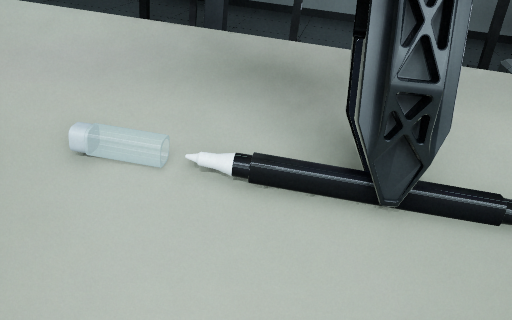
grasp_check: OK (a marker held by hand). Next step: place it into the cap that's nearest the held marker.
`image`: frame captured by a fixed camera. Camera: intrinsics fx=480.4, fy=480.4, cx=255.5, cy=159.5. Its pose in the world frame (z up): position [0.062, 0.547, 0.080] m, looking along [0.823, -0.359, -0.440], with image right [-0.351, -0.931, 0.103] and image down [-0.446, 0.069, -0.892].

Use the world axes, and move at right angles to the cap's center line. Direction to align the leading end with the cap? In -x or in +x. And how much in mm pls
0 mm
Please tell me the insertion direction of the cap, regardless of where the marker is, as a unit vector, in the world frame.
[0.49, 0.87, 0.01]
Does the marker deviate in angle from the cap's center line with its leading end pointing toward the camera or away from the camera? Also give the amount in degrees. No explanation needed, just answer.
Toward, 1°
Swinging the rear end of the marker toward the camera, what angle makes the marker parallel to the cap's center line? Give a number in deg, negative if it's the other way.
1
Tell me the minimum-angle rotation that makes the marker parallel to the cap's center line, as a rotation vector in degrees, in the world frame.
[-1, 0, -1]
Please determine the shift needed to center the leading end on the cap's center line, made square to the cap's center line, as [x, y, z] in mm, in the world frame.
[0.2, -0.1, 0.4]
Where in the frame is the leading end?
[184, 155]
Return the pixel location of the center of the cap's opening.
[164, 151]
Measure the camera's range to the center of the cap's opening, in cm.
17.0 cm
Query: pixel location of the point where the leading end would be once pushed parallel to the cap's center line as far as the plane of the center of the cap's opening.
[164, 152]
